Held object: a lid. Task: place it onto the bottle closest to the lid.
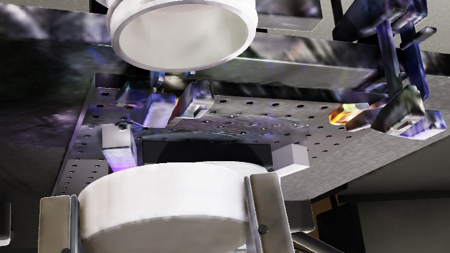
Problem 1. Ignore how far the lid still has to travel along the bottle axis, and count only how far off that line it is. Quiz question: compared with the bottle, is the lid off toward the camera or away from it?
Away from it

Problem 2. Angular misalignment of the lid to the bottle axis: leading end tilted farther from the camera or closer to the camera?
Farther

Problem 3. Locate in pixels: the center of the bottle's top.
x=184, y=40

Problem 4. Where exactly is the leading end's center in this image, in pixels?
x=165, y=197

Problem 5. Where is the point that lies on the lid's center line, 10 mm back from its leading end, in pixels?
x=168, y=238

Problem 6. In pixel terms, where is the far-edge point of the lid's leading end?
x=170, y=222

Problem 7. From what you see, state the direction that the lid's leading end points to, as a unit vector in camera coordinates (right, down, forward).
[-0.12, -0.89, 0.43]

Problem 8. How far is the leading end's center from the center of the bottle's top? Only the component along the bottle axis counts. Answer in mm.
36.4 mm

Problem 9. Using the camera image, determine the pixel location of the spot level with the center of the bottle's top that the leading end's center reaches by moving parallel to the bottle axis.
x=153, y=58

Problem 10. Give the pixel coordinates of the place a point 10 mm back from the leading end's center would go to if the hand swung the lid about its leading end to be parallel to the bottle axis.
x=169, y=239

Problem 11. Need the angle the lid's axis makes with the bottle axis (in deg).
6.5
